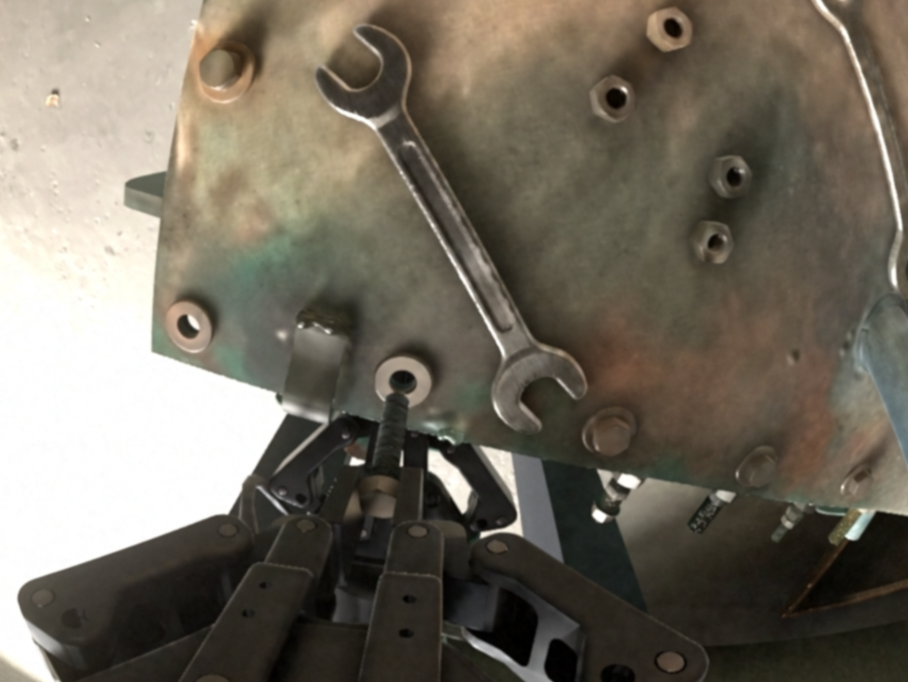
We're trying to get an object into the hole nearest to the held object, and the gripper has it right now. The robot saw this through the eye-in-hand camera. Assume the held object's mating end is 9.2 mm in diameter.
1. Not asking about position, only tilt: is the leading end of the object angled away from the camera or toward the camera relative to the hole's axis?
Toward
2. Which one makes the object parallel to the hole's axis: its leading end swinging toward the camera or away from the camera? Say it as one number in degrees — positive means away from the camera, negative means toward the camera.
16
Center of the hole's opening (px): (402, 382)
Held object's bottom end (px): (397, 400)
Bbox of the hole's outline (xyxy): [388, 369, 417, 395]
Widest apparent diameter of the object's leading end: 25 px
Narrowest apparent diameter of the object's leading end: 17 px
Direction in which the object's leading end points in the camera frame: [0.09, -0.58, 0.81]
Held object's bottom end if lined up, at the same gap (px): (398, 400)
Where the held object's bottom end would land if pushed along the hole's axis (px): (401, 382)
